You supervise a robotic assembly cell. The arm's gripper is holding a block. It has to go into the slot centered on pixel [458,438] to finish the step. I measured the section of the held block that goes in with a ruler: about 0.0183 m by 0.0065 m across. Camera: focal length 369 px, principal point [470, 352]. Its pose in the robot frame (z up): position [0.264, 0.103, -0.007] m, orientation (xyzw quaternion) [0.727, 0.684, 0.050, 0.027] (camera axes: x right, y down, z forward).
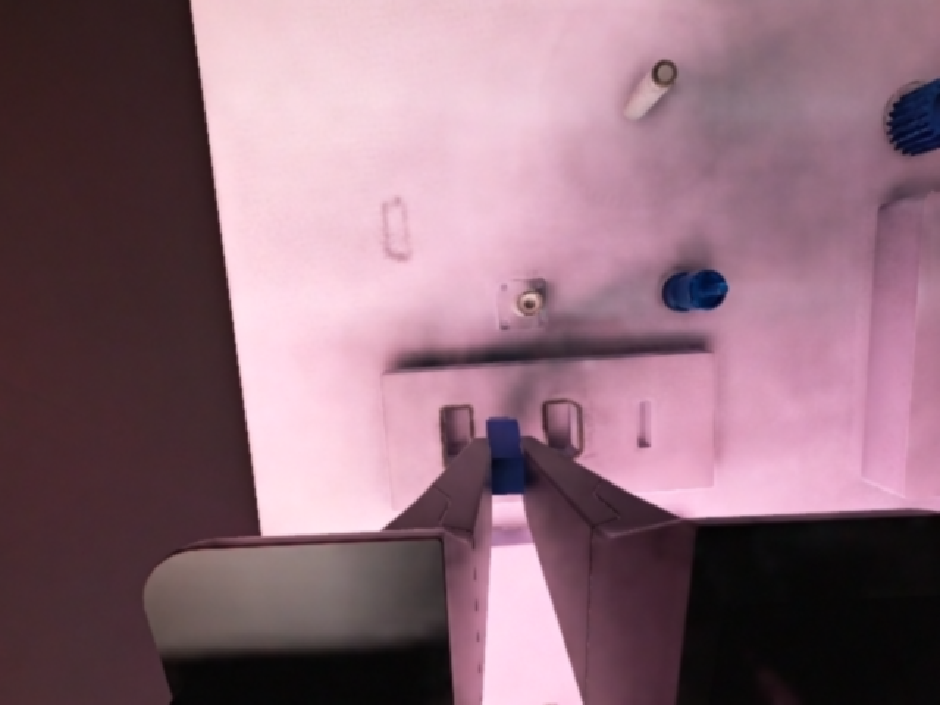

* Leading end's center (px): [499, 443]
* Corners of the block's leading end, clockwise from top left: [488, 416], [508, 416], [509, 470], [490, 471]
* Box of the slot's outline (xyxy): [443, 408, 472, 468]
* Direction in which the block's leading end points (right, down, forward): [0.00, -0.07, 1.00]
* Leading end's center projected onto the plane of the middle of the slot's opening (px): [496, 436]
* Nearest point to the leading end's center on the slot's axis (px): [458, 446]
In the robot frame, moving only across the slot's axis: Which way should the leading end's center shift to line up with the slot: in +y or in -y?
-y
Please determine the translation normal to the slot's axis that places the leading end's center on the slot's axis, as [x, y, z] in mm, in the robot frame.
[-0.3, -13.5, 0.0]
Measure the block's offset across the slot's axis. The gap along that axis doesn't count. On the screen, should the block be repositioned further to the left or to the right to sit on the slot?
It should be repositioned further to the left.
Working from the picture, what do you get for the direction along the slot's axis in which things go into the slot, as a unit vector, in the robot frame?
[0.00, 0.00, -1.00]
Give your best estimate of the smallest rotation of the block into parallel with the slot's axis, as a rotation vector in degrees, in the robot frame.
[-2, 2, 0]
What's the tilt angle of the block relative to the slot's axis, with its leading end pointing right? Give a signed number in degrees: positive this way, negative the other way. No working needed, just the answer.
1
